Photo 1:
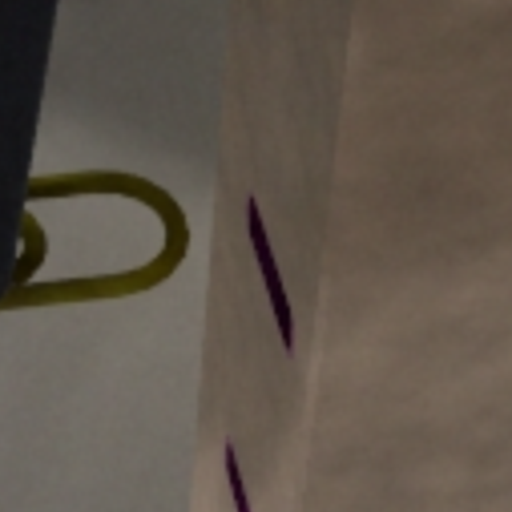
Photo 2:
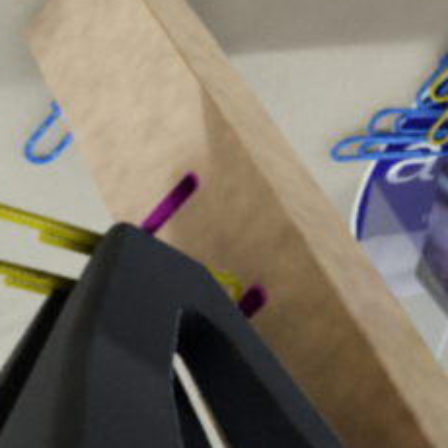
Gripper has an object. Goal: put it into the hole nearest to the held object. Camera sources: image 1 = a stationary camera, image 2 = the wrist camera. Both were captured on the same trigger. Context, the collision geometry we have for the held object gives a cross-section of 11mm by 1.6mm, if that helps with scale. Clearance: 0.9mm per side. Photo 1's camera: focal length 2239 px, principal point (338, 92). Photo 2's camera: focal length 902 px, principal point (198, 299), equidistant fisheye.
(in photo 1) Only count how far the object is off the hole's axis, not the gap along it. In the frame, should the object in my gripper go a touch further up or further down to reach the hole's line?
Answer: down
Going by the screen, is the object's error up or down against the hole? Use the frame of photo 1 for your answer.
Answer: The error is up on the screen.
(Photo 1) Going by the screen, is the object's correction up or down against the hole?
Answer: The correction is down on the screen.
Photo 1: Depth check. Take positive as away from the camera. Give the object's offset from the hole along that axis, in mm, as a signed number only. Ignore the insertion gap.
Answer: +2
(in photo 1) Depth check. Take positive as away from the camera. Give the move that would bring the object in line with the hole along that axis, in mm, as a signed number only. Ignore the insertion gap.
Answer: -2
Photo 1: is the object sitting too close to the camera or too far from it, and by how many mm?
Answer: too far from the camera, 2 mm
